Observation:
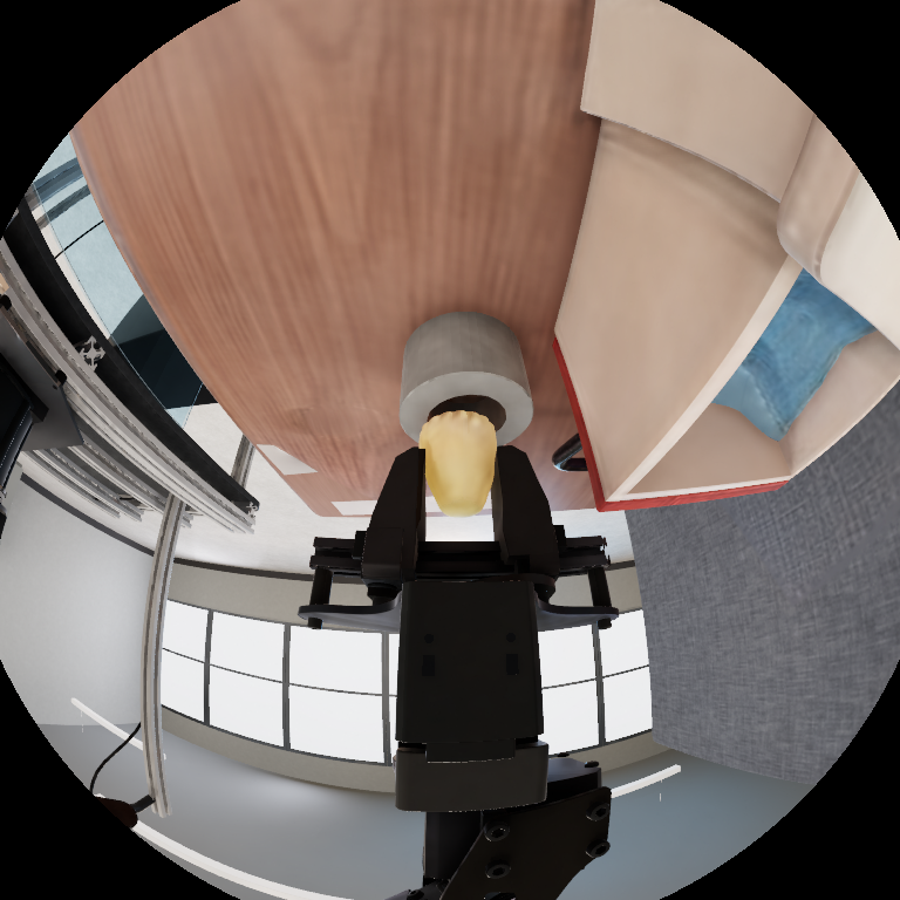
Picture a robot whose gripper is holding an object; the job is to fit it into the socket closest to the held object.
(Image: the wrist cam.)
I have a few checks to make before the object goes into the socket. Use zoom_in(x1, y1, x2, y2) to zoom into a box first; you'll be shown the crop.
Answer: zoom_in(370, 310, 580, 520)
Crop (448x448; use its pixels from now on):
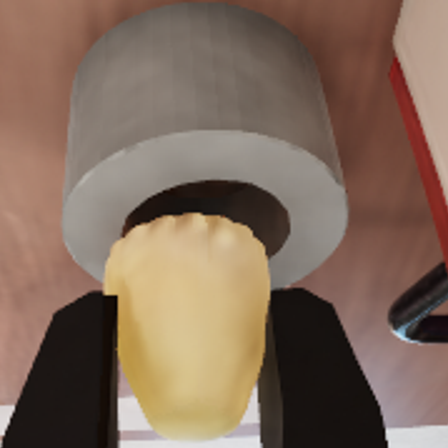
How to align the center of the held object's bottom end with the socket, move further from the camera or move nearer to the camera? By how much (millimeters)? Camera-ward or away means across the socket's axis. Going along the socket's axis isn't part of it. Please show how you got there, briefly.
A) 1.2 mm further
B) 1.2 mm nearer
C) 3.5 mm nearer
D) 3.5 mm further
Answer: Leading end at [186, 261], socket at [206, 233]
Gap along the axis ≈ 4.1 mm
Pushed straight in, it lands at [185, 244]
Its miss has a component of 10.3 px further from the camera
Scale that way ≈ 2.94 px/mm
Offset = 10.3 / 2.94 = 3.5 mm
Answer: C
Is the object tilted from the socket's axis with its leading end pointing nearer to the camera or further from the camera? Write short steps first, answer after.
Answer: If it were straight, the object would be seen about 56° from end-on
It's seen about 52° from end-on
Its tail end leans 56 - 52 = 4° nearer to the camera, so its leading end points further from the camera
Answer: further
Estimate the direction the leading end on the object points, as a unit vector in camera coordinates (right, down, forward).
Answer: [-0.01, -0.81, 0.58]
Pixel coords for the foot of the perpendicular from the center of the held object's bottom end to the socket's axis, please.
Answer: [207, 250]
